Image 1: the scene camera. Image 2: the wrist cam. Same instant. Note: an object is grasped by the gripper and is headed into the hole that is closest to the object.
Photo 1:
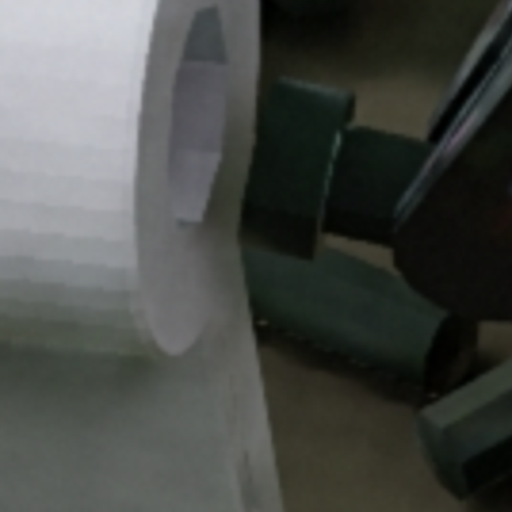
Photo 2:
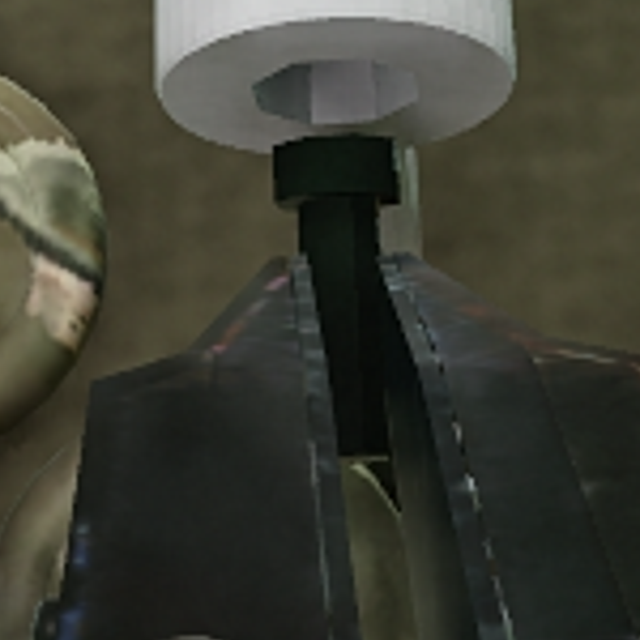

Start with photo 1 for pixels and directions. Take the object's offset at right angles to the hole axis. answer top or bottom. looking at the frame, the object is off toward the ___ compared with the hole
bottom
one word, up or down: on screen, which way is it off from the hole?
down
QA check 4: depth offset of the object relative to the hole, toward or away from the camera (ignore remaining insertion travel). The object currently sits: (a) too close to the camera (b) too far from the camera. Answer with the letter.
b
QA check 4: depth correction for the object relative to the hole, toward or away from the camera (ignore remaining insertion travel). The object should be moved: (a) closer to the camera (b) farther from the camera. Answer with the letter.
a
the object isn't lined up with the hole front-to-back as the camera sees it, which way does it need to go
forward, toward the camera
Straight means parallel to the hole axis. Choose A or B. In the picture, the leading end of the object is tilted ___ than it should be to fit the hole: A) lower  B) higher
B
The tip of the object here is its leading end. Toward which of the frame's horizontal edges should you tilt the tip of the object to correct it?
Toward the bottom edge
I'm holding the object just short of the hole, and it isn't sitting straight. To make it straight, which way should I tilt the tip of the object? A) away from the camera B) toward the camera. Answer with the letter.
A
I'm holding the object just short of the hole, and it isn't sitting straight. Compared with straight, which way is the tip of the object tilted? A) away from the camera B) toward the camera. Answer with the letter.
B
